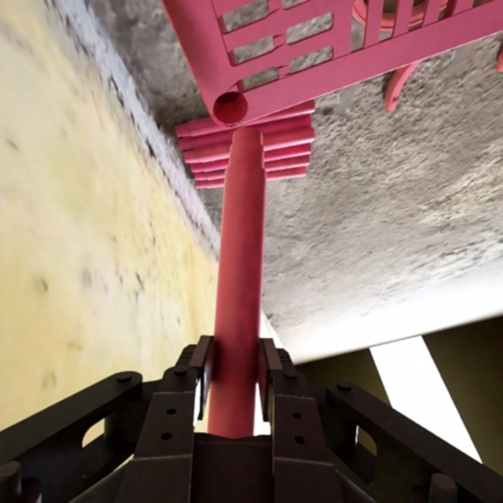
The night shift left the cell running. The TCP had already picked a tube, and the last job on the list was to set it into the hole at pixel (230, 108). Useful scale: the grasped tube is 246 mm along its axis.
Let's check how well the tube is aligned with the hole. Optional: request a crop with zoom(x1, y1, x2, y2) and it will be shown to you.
zoom(130, 70, 360, 300)
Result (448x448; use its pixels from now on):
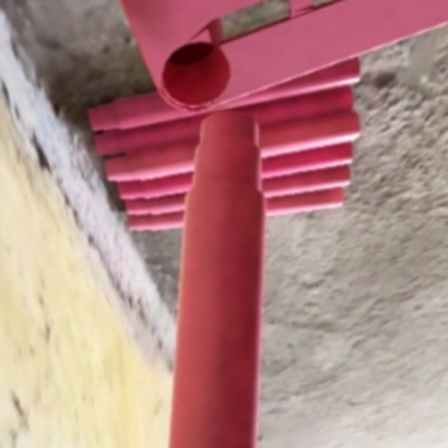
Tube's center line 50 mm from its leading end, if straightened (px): (264, 250)
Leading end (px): (230, 128)
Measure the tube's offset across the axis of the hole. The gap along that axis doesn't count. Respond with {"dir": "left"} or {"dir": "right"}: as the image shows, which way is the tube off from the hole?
{"dir": "right"}
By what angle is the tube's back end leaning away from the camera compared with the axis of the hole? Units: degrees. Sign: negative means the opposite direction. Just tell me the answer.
16
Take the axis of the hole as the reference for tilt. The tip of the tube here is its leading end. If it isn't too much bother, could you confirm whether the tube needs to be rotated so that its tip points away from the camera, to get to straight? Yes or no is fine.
Yes
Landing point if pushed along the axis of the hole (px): (221, 98)
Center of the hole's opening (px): (196, 75)
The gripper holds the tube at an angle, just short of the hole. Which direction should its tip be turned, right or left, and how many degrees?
Left, 17 degrees
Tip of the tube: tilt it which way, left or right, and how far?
17° to the left
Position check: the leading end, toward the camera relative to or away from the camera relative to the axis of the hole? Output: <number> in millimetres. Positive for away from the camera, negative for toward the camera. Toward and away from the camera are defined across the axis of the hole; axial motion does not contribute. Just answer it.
10.5
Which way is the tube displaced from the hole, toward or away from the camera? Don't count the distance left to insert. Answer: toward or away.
away
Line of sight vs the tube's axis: 57°
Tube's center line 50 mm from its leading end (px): (221, 280)
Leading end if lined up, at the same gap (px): (204, 105)
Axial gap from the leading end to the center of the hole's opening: 14.9 mm
